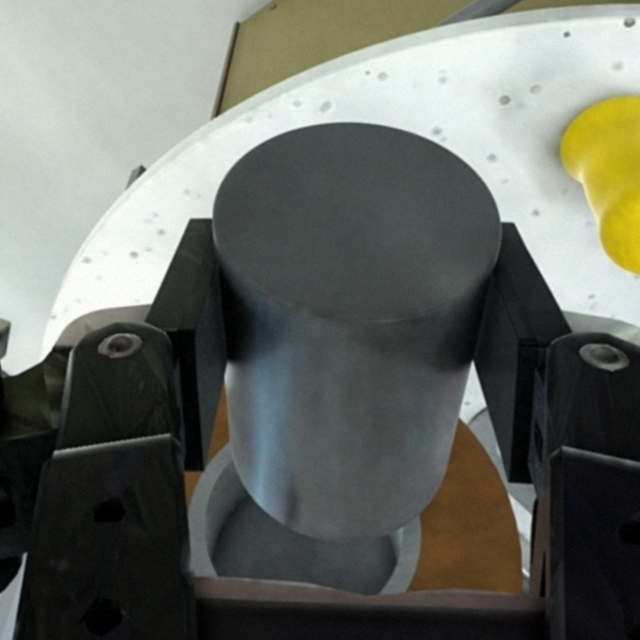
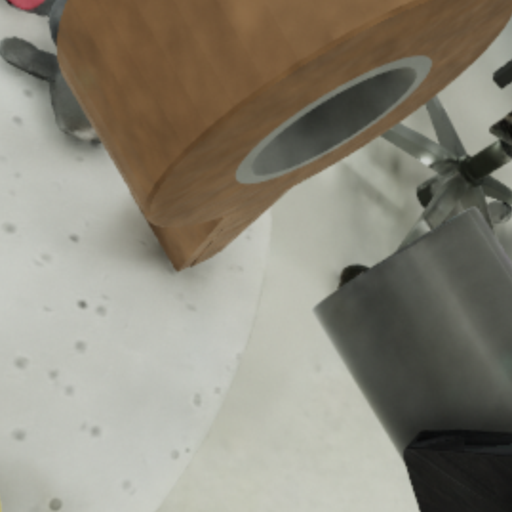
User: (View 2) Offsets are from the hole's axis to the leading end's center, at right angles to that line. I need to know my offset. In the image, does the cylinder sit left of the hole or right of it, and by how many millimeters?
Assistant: Left of it, 3.7 mm
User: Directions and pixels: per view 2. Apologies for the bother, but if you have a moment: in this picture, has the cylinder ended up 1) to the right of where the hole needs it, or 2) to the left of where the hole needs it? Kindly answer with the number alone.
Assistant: 2
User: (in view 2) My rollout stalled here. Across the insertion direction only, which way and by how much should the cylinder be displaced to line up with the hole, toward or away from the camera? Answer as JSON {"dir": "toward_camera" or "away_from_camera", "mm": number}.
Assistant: {"dir": "away_from_camera", "mm": 6.2}
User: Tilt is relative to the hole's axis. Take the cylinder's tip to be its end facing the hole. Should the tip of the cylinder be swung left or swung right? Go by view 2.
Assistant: It should be swung right.
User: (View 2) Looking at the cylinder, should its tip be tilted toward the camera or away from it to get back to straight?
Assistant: toward
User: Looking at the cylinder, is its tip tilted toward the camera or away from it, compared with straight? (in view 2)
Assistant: away
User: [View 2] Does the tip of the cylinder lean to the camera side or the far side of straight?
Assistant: It leans to the far side, by 3°.
